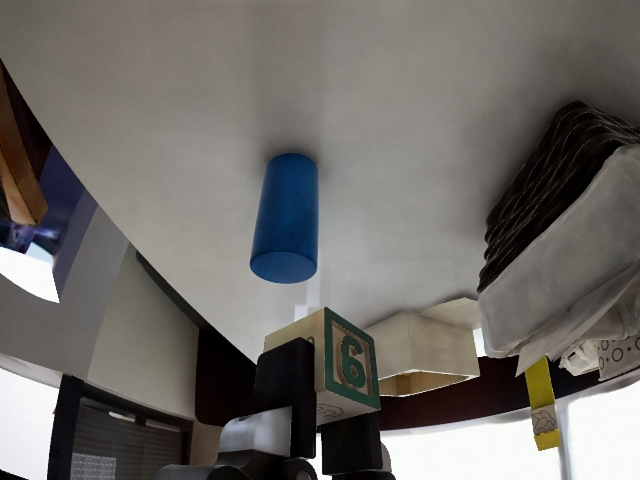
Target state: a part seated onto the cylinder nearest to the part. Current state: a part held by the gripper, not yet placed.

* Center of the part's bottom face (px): (319, 337)
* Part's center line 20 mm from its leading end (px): (319, 384)
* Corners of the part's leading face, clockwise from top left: (265, 334), (324, 305), (373, 338), (316, 361)
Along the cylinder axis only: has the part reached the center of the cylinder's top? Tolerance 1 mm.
No
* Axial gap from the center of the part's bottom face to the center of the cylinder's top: 29.5 mm
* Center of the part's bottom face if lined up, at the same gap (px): (278, 335)
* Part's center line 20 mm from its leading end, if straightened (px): (319, 387)
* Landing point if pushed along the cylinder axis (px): (320, 271)
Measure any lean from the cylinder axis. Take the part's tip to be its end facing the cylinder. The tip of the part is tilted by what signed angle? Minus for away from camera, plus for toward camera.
-11.8°
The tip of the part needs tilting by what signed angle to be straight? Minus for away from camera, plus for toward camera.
+11.8°
